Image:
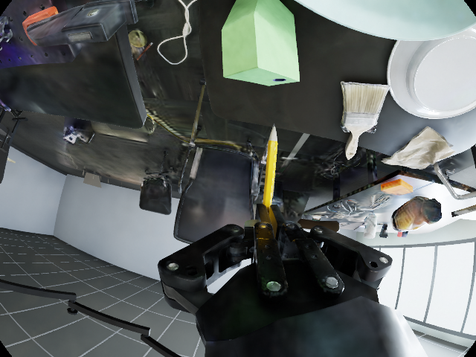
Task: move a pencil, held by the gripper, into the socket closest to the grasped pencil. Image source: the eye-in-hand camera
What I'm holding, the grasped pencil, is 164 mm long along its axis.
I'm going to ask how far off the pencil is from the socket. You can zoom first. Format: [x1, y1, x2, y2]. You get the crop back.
[210, 40, 310, 140]
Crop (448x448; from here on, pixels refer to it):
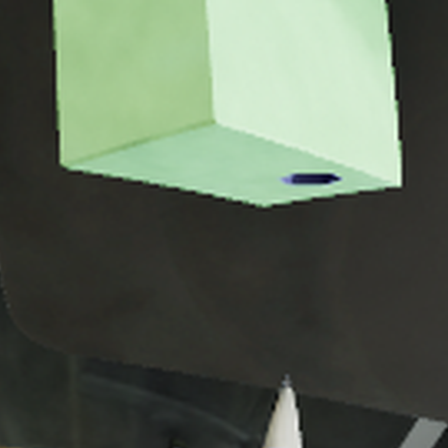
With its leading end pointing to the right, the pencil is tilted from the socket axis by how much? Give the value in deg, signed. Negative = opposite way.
+6
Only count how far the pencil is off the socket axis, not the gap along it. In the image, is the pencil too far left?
Yes
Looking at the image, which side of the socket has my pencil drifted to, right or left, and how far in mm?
Left, 5 mm
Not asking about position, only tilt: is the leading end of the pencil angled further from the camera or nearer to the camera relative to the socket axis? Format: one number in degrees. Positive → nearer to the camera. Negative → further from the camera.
0
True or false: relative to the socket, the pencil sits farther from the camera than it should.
True
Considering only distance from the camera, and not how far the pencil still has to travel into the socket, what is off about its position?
It is too far from the camera
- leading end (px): [287, 373]
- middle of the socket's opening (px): [310, 179]
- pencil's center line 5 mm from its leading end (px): [285, 402]
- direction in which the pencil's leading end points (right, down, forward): [0.05, -0.96, -0.29]
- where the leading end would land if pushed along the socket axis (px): [279, 193]
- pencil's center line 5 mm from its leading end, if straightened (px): [288, 402]
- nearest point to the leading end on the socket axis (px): [319, 372]
